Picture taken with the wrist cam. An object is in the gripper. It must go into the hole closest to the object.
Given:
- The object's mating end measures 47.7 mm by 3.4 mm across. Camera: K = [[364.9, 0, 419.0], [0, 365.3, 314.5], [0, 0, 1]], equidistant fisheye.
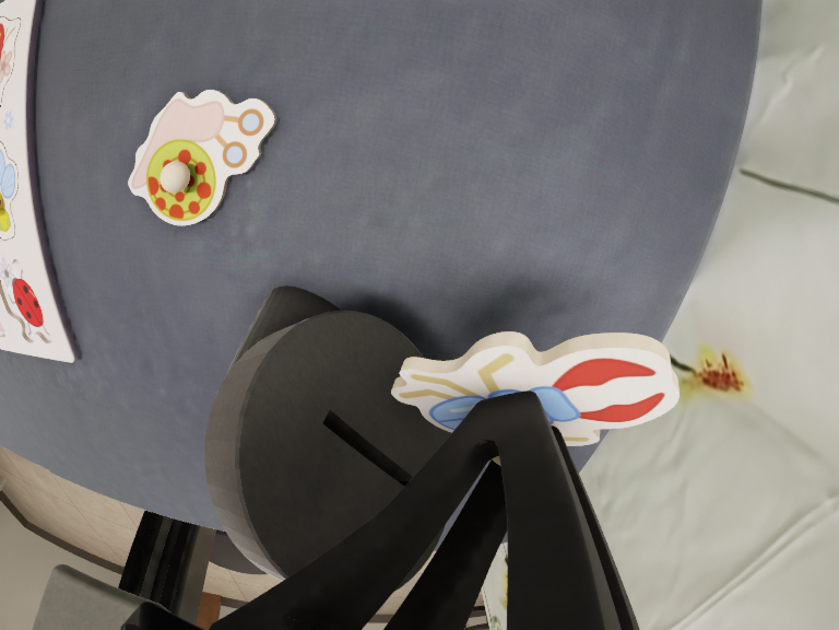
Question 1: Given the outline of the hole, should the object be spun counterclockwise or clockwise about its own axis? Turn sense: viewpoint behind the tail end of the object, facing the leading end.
clockwise

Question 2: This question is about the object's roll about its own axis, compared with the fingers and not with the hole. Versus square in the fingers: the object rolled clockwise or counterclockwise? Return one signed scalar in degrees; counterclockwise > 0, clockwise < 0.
9

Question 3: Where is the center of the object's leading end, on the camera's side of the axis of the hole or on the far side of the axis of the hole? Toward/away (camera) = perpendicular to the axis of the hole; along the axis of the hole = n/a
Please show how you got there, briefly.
Leading end at [431, 417], hole at [377, 457]
Gap along the axis ≈ 24.8 mm
Pushed straight in, it lands at [369, 423]
Its miss has a component of 5.8 px towards the camera
Scale that way ≈ 2.09 px/mm
Offset = 5.8 / 2.09 = 2.8 mm
Answer: camera's side

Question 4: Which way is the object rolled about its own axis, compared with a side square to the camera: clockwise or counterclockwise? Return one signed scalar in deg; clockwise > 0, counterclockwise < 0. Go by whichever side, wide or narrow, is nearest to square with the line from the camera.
33

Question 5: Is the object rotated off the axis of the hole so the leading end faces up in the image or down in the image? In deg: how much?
0°

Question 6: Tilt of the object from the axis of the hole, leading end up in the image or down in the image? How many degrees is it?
0°

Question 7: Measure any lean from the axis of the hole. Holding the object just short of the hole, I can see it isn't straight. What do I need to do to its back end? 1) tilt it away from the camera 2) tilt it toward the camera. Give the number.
1

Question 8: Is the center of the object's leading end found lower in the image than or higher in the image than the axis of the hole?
higher

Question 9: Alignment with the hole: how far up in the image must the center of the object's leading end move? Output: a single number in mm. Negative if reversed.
-11.4

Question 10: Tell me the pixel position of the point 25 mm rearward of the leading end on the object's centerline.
[504, 407]

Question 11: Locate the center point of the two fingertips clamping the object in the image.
[520, 415]

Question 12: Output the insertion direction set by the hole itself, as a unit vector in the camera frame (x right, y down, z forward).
[-0.80, 0.25, 0.55]

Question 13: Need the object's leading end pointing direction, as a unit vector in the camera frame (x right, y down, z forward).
[-0.69, 0.28, 0.67]

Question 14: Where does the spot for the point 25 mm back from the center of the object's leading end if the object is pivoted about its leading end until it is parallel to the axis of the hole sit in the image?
[511, 406]
